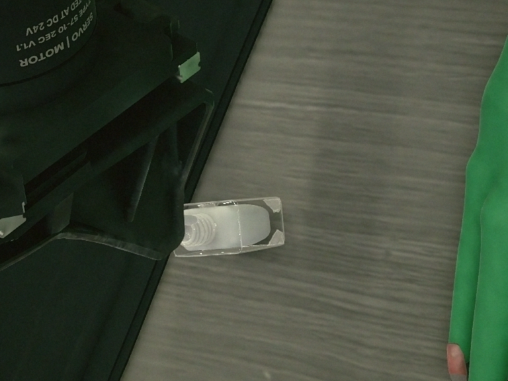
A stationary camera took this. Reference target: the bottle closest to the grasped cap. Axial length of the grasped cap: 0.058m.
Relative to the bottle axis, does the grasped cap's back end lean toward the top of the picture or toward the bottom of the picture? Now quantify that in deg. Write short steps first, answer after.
Leading end at (195, 220)
10 mm back along its center line: (179, 219)
If it were straight, that would be at (179, 222)
The difference has a component of 2.8 px toward the top of the picture
At about 2.79 px/mm, that's 2.8 / 2.79 = 1.0 mm
Its back end leans asin(1.0 / 10) = 6° that way, so its leading end points toward the bottom of the picture
Final answer: Up, 6°
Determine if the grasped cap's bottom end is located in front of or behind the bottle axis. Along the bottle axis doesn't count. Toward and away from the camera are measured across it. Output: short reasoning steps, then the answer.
Leading end at (195, 220), bottle at (183, 231)
Gap along the axis ≈ 0.6 mm
Pushed straight in, it lands at (196, 220)
Its miss has a component of 14.1 px toward the viewer
Scale that way ≈ 2.21 px/mm
Offset = 14.1 / 2.21 = 6.4 mm
Final answer: In front
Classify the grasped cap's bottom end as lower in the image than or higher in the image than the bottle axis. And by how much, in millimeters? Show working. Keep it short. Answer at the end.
Leading end at (195, 220), bottle at (183, 231)
Gap along the axis ≈ 0.6 mm
Pushed straight in, it lands at (196, 220)
Its miss has a component of 9.4 px toward the top of the picture
Scale that way ≈ 2.74 px/mm
Offset = 9.4 / 2.74 = 3.4 mm
Final answer: Higher, 3.4 mm
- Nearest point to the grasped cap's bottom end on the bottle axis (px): (182, 231)
